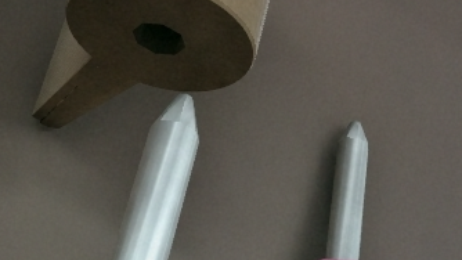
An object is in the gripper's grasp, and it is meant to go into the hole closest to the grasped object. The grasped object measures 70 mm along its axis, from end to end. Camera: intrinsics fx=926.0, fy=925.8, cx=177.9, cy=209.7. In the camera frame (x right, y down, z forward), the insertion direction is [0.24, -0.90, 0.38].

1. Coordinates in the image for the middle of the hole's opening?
(158, 39)
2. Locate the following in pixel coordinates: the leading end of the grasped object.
(185, 96)
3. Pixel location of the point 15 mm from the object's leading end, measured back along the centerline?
(161, 180)
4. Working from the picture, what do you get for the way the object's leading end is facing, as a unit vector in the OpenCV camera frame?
[0.23, -0.86, 0.46]
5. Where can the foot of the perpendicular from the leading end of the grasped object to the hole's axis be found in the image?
(145, 84)
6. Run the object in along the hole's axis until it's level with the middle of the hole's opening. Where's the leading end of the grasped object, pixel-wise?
(197, 51)
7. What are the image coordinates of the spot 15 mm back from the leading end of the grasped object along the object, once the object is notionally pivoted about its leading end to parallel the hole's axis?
(161, 184)
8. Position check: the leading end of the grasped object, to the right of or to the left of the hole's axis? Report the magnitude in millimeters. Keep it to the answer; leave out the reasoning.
6 mm right
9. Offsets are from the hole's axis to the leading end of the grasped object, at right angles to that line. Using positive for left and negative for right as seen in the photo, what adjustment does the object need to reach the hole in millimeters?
+6 mm
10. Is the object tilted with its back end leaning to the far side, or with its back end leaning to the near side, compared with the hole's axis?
near side
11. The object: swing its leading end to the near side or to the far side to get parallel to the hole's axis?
near side
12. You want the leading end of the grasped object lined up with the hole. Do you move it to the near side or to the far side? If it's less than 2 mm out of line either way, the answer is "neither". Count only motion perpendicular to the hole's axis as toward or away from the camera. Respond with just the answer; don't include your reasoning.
neither
